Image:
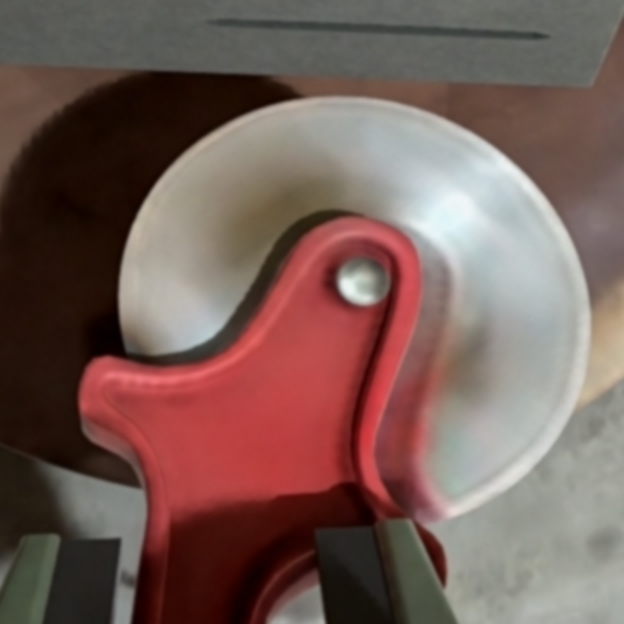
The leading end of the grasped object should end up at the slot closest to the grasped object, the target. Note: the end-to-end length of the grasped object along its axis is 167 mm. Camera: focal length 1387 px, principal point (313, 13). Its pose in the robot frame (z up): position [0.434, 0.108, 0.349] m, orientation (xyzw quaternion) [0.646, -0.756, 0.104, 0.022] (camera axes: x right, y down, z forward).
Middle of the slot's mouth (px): (379, 28)
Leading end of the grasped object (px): (347, 97)
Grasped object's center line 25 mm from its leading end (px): (354, 229)
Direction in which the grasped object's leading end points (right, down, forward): [-0.03, -0.78, 0.63]
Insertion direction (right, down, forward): [-0.02, -0.78, 0.62]
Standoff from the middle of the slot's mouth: 13.1 mm
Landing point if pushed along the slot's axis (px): (344, 34)

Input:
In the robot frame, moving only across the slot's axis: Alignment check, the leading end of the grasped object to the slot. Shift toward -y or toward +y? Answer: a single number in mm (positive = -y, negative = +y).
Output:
5.6

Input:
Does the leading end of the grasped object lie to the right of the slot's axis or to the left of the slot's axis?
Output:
Left

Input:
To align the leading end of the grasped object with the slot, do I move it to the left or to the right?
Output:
Right

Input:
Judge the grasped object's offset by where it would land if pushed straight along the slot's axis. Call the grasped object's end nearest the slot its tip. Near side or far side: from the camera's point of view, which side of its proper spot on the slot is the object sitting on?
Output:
Far side

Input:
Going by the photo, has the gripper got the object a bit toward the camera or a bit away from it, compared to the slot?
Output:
A bit away from the camera, 1.0 mm.

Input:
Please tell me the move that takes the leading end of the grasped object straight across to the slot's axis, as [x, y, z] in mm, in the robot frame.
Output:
[-0.1, -5.6, 2.1]

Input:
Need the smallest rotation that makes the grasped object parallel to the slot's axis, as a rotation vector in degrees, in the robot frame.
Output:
[0, 0, 0]

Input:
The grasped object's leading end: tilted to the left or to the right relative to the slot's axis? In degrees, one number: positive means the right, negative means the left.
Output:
0

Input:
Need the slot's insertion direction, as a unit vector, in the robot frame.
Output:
[0.83, -0.21, -0.51]
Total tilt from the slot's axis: 0 degrees
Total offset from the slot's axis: 6.0 mm
